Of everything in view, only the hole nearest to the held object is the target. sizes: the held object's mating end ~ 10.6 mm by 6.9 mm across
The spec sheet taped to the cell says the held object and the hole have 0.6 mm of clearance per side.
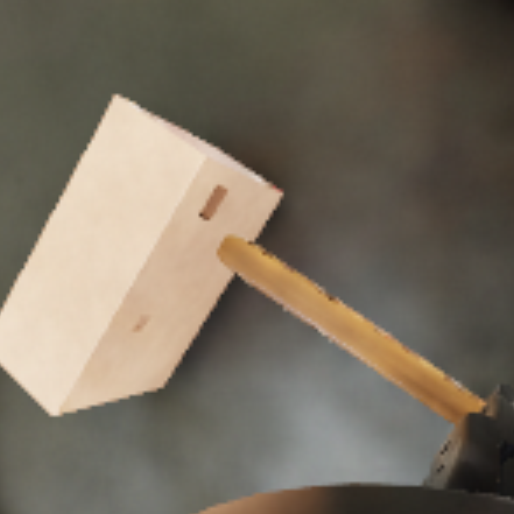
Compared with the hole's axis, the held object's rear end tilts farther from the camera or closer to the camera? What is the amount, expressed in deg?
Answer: 4° farther
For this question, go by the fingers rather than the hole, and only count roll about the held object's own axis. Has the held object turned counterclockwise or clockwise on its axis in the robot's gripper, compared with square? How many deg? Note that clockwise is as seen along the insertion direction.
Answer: Hard to tell from this view: somewhere between 43° clockwise and 4° counterclockwise. I'd look again from closer, or from another side.
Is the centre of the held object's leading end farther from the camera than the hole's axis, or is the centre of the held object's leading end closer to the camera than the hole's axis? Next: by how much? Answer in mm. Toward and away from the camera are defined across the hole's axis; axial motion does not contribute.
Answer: Can't tell exactly from this view: somewhere between 4.0 mm closer and 6.0 mm farther. I'd look again from closer, or from another side.
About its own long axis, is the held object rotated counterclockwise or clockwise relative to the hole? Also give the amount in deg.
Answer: Can't tell exactly from this view: probably between 16° clockwise and 32° counterclockwise. I'd look again from closer, or from another side.
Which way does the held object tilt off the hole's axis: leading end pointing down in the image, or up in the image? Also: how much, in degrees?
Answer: 2° down
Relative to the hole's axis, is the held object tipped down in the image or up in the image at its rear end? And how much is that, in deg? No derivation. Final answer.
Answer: 2° up
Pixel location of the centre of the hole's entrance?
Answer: [213, 202]
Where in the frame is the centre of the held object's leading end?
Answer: [224, 243]
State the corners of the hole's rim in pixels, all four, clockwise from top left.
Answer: [217, 183], [229, 188], [210, 220], [197, 217]
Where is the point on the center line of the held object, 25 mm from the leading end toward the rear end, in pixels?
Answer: [289, 289]
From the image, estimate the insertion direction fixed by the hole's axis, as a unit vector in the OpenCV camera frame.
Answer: [-0.76, -0.57, 0.31]
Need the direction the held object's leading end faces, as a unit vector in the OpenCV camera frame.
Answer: [-0.79, -0.56, 0.25]
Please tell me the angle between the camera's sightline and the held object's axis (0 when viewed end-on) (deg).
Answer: 69
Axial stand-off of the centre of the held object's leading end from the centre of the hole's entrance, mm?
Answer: 9.8 mm
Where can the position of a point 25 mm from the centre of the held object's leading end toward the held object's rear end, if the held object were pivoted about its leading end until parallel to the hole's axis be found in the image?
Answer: [287, 290]
